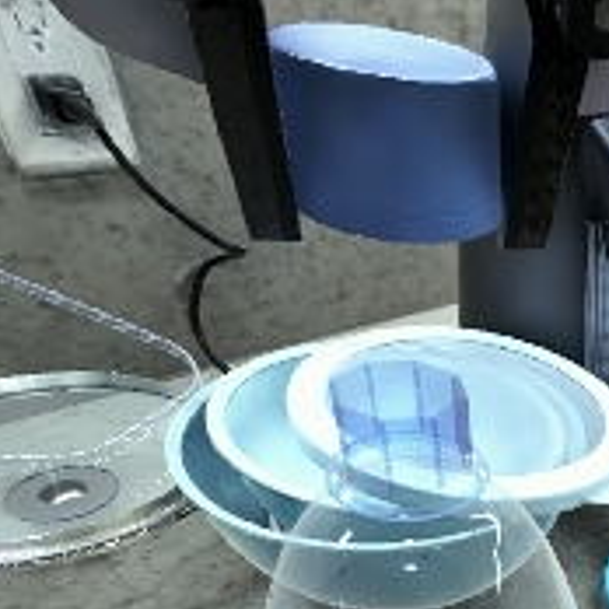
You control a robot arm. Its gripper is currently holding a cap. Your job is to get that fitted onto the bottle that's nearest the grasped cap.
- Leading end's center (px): [399, 204]
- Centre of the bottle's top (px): [399, 390]
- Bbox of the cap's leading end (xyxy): [289, 169, 501, 244]
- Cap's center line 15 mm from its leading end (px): [389, 83]
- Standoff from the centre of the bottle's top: 31 mm
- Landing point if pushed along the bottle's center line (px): [420, 397]
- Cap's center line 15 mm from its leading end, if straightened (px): [386, 81]
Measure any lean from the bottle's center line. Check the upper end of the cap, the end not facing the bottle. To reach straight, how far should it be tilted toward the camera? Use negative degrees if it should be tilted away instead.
-3°
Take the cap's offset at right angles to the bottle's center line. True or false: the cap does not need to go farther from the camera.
False
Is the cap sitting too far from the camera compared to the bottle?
No
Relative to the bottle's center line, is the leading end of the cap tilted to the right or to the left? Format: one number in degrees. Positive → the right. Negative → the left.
-1
